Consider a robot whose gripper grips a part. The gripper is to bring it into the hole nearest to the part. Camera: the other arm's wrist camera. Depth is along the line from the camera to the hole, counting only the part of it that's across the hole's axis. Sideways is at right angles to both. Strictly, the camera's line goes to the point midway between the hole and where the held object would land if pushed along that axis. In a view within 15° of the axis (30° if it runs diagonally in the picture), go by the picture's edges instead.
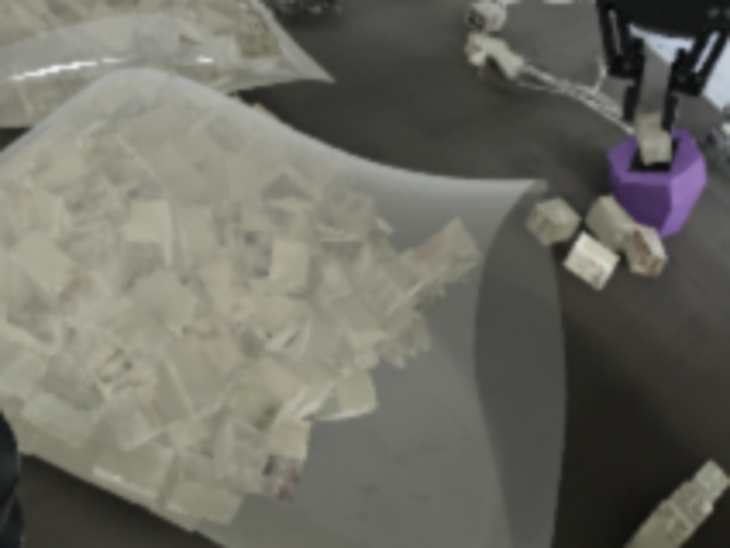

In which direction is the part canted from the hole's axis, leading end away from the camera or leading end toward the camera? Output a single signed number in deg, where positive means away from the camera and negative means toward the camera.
13.9
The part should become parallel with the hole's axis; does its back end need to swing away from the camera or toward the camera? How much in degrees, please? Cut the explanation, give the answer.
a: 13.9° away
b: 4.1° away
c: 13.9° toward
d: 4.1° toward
a
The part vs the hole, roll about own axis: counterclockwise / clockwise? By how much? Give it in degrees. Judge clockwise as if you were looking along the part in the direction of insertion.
Hard to tell from this view: probably between 13.0° counterclockwise and 47.0° counterclockwise. I'd look again from closer, or from another side.
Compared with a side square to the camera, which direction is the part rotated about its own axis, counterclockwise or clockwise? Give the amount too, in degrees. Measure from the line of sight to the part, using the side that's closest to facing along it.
Unclear from this view: probably between 12.0° clockwise and 22.0° counterclockwise. I'd look again from closer, or from another side.
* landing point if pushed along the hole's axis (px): (654, 154)
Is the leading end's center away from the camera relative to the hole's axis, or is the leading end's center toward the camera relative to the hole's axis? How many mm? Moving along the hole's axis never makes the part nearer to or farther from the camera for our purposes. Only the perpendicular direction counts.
Hard to tell from this view: somewhere between 6.0 mm toward and 9.0 mm away. I'd look again from closer, or from another side.
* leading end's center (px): (653, 146)
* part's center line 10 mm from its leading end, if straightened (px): (650, 131)
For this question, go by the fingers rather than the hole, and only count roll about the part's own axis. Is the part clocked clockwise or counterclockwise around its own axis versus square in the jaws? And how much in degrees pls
Hard to tell from this view: somewhere between 4.0° clockwise and 31.0° counterclockwise. A closer look or another angle would help.
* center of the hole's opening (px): (654, 155)
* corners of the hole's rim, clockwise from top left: (642, 140), (676, 141), (666, 170), (631, 169)
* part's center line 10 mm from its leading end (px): (653, 133)
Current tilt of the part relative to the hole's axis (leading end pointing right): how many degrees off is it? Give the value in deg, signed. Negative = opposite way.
-6.9
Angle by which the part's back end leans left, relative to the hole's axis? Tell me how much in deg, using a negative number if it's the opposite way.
-6.9
